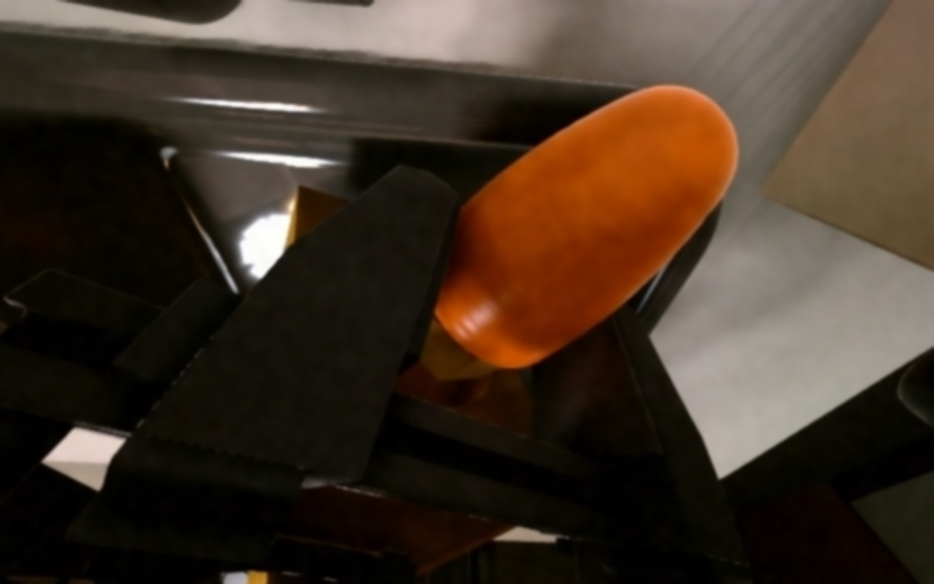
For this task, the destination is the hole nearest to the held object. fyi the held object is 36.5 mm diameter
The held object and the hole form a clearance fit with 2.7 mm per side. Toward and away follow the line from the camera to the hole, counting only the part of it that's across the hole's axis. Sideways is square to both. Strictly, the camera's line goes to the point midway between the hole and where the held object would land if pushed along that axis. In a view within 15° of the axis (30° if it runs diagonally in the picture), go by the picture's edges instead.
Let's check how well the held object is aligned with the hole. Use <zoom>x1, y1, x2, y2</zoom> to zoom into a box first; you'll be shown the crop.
<zoom>370, 30, 880, 540</zoom>
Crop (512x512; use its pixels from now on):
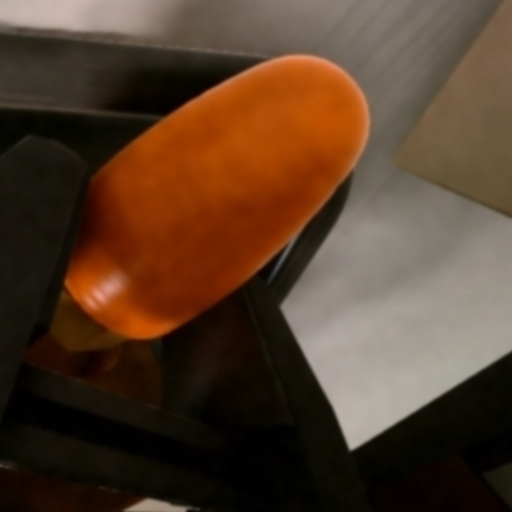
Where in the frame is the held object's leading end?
(80, 297)
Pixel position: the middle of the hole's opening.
(67, 312)
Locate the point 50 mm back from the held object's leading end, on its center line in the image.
(232, 177)
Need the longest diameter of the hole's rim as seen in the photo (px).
137 px
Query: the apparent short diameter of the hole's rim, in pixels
97 px
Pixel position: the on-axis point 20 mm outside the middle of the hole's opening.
(101, 270)
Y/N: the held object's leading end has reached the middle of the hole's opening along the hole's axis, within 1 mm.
no
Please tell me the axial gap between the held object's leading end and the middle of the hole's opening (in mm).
11 mm
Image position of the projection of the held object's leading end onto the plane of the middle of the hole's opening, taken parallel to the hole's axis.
(63, 318)
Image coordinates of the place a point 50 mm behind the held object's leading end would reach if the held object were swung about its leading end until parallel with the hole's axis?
(209, 139)
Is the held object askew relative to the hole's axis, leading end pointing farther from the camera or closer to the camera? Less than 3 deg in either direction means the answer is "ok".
farther
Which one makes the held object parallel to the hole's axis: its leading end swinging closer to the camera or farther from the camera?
closer
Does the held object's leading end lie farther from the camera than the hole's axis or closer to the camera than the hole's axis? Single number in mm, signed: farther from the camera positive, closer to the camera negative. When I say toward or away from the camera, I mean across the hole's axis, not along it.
-3
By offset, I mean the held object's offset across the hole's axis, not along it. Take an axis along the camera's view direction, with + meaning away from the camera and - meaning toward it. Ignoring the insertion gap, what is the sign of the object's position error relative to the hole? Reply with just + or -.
-
